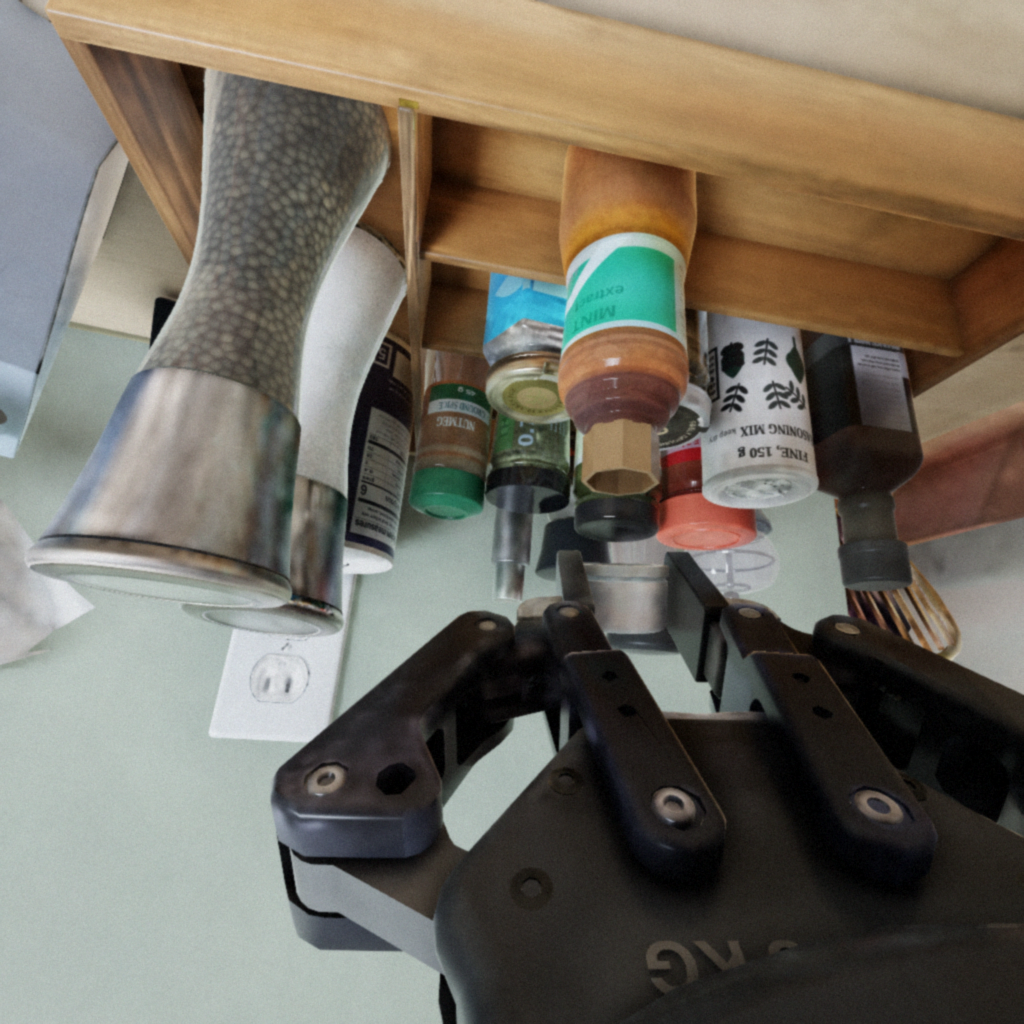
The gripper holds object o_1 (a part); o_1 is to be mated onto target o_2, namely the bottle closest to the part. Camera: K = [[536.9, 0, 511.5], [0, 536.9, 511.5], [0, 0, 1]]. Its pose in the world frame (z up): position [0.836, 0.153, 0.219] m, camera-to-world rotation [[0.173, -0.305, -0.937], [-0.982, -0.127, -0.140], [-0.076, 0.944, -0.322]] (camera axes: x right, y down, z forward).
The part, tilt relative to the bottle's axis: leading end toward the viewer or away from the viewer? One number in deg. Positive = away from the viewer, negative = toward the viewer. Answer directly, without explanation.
-15.2
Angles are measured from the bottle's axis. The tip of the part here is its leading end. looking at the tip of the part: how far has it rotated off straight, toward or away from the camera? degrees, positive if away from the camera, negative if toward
-15.2°
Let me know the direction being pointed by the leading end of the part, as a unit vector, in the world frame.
[0.24, 0.10, -0.97]
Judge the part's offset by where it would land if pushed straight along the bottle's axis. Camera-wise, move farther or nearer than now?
Nearer
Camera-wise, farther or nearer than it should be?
Farther
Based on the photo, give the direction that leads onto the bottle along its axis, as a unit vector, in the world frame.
[0.00, 0.00, -1.00]
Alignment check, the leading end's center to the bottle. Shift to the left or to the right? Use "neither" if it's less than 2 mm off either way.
neither
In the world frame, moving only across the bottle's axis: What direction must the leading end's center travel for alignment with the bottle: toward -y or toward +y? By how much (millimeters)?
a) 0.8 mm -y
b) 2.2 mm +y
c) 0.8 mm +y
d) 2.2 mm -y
c
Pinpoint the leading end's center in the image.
(619,564)
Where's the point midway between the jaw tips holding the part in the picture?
(618,580)
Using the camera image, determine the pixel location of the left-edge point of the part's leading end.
(570,563)
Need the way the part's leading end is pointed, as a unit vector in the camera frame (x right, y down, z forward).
[0.02, -1.00, 0.07]
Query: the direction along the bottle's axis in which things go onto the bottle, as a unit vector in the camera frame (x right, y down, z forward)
[0.08, -0.94, 0.32]
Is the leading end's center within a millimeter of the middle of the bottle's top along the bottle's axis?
No
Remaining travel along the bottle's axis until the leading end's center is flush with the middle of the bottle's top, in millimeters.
26.6 mm
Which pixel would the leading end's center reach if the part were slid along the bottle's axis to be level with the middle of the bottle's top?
(620,484)
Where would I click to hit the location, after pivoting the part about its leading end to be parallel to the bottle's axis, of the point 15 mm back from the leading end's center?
(618,612)
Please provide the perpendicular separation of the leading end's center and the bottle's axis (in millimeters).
1.8 mm
